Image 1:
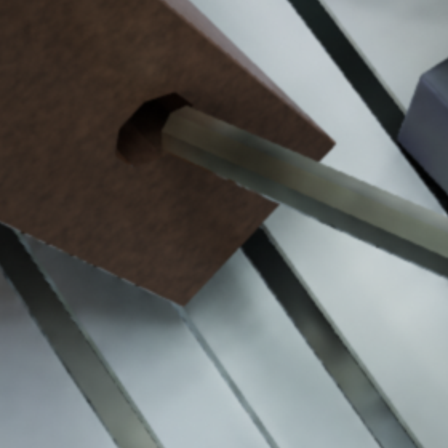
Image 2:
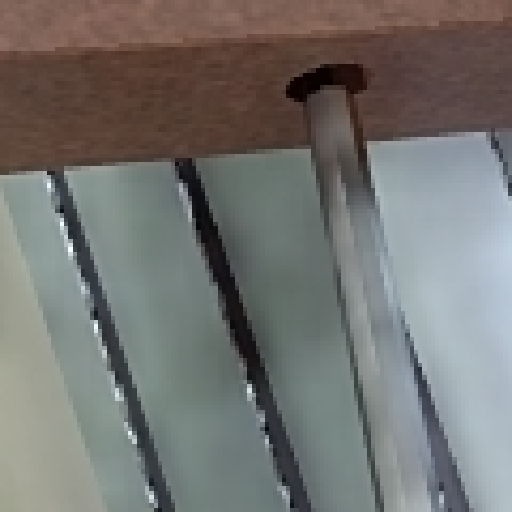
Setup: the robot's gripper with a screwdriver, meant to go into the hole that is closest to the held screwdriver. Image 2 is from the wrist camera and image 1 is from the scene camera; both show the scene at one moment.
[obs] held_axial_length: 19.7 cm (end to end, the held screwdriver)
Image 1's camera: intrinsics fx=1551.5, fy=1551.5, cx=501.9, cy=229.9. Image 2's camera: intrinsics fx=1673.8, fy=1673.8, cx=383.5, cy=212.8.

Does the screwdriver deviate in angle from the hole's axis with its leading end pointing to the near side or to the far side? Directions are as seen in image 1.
Far side
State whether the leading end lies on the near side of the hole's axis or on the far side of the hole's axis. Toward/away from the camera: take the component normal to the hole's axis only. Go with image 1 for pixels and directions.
Near side
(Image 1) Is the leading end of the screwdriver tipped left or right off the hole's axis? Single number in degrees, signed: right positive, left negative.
-17
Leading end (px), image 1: (180,131)
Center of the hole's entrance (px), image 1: (154,130)
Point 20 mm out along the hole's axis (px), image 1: (261,241)
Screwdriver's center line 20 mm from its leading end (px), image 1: (314,190)
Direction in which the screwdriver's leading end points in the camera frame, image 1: [-0.81, -0.34, 0.48]
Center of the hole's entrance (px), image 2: (329,84)
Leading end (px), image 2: (329,104)
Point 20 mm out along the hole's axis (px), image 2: (365,247)
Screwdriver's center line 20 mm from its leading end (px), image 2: (357,243)
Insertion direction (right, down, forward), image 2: [-0.21, -0.92, 0.33]
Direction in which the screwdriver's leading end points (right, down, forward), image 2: [-0.17, -0.77, 0.62]
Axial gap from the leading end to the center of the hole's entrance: 3.5 mm
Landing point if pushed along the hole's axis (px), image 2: (323,76)
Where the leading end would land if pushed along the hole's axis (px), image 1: (161,112)
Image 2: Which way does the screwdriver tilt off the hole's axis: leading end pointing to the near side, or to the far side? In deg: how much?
19 degrees to the far side
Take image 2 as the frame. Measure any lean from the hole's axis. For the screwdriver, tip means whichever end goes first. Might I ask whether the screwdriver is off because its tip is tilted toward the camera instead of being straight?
No
